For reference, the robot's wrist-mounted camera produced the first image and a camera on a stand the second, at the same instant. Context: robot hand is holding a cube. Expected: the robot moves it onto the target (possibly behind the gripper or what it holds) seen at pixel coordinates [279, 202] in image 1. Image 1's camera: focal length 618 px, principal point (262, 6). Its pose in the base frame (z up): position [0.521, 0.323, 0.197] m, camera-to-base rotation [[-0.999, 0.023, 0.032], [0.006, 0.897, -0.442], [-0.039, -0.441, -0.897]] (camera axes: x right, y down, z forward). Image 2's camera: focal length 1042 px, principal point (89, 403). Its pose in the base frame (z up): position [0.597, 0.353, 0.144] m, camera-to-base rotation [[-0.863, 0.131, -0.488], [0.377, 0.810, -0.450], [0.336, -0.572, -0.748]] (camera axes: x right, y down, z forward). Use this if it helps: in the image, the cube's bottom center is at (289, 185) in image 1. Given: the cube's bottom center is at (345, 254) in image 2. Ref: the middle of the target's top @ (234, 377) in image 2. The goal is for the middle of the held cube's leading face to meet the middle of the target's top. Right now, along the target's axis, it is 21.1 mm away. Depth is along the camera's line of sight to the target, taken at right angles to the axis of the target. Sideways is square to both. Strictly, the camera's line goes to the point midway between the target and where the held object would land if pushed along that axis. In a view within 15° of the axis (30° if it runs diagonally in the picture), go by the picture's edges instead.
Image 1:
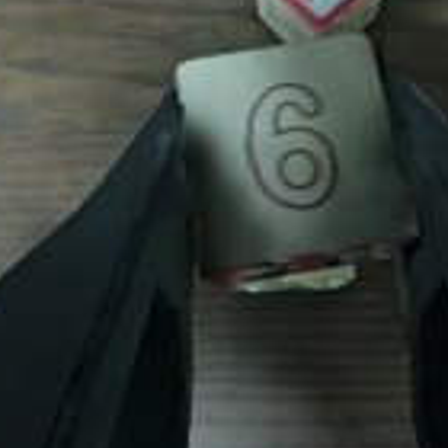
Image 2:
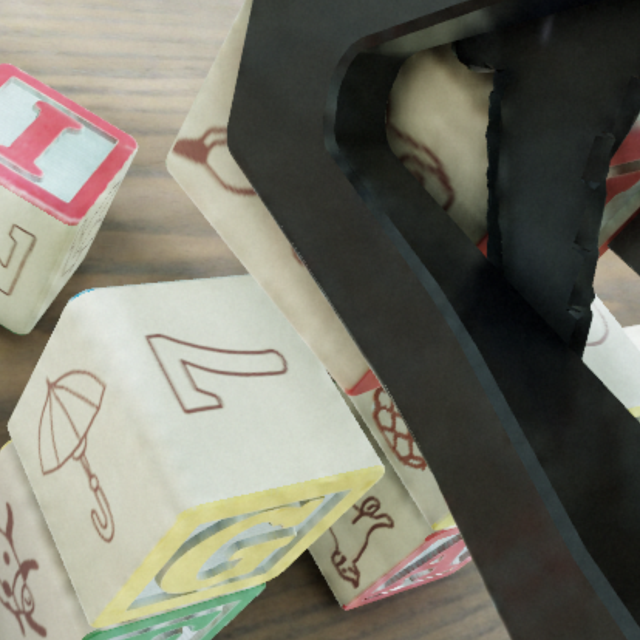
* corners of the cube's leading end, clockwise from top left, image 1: (200, 120), (349, 94), (389, 258), (221, 289)
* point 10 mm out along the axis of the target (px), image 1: (278, 194)
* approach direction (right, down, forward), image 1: [0.04, 0.44, 0.90]
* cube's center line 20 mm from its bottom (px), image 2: (462, 95)
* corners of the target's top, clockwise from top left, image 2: (76, 286), (272, 269), (393, 468), (187, 514)
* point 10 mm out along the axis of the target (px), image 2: (275, 323)
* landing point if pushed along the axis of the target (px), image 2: (251, 377)
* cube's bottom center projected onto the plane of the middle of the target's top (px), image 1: (289, 203)
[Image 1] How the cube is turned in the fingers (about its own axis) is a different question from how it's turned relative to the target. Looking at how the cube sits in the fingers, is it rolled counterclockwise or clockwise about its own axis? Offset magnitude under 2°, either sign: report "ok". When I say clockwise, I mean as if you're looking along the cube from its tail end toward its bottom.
counterclockwise
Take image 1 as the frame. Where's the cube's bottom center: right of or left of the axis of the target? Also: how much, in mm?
right, 2.3 mm
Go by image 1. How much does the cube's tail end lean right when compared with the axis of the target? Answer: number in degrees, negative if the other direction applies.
0
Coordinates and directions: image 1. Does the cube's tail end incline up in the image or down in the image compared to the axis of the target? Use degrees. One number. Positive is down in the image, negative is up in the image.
-1
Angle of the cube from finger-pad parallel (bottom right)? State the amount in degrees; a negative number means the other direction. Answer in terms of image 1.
1
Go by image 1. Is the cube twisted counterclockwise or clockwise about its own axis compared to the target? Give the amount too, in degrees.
counterclockwise, 9°
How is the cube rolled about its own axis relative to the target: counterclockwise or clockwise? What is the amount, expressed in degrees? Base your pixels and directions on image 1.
counterclockwise, 9°
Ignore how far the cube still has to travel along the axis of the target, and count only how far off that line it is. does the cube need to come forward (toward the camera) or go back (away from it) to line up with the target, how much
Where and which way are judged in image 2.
forward, 1.7 mm
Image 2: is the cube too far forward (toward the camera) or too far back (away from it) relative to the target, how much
too far back, 1.7 mm
